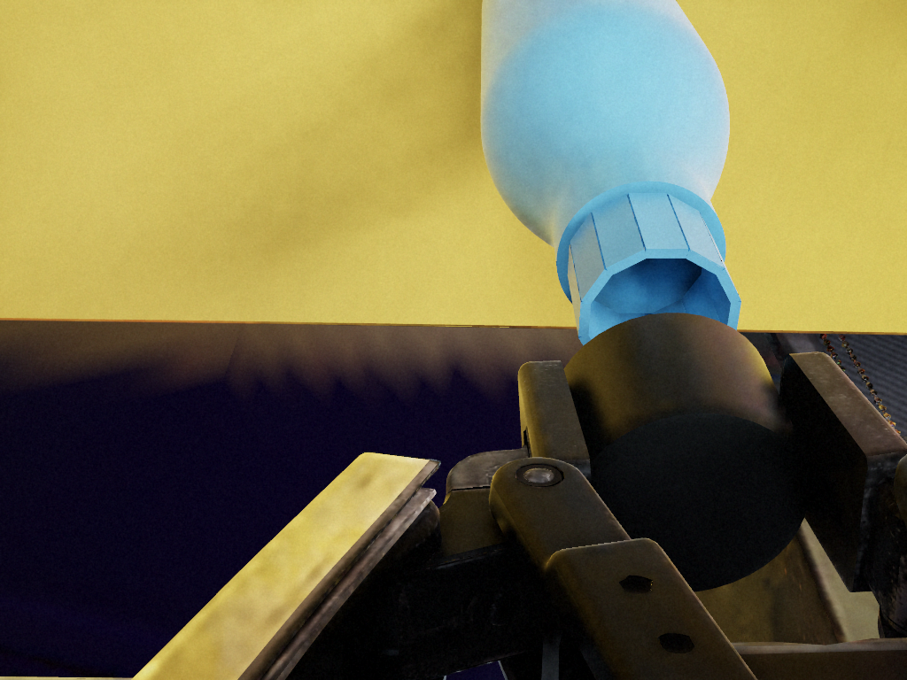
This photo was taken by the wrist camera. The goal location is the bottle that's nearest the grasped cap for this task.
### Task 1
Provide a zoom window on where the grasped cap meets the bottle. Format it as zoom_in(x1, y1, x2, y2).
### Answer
zoom_in(487, 150, 907, 570)
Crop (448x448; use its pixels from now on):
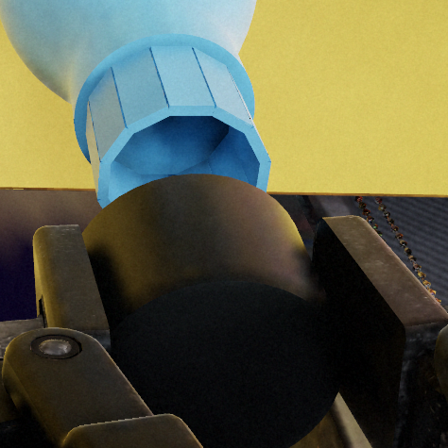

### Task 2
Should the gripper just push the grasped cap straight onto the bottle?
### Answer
Not yet. Move the grasped cap 4.1 mm right and 1.8 mm to the far side. Then slide it straight on.
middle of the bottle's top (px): (183, 181)
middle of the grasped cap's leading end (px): (184, 272)
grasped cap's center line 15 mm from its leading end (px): (201, 331)
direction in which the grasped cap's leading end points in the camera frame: [0.00, -0.53, 0.85]
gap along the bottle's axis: 28.8 mm
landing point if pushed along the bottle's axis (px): (159, 179)
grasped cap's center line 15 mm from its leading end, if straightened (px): (200, 331)
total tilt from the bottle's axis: 1°
